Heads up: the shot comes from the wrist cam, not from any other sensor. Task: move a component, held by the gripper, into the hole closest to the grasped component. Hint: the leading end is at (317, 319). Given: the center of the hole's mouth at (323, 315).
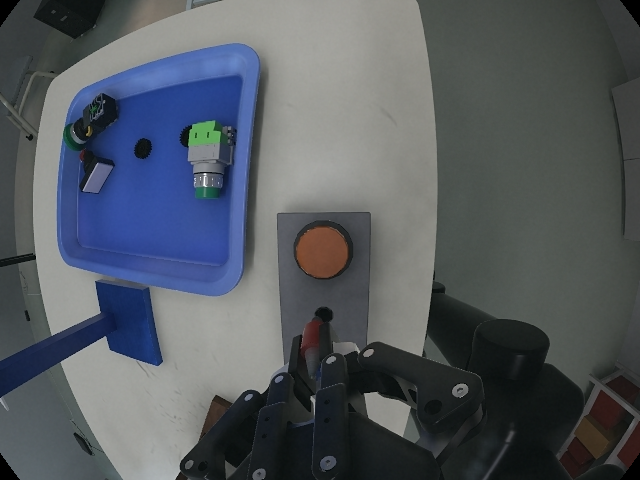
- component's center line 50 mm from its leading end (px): (313, 358)
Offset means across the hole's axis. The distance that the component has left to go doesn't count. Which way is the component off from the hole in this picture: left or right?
left
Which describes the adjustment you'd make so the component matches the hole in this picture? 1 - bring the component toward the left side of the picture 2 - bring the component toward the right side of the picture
2
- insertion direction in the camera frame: [0.08, -0.11, 0.99]
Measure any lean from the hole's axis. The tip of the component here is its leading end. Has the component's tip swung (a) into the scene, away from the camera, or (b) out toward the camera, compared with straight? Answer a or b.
b
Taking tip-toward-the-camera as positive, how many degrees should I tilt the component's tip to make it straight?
-3.0 degrees
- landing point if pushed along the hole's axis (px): (318, 311)
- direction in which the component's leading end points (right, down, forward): [0.03, -0.17, 0.98]
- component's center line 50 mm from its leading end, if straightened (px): (309, 353)
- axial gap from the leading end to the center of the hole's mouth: 14.9 mm
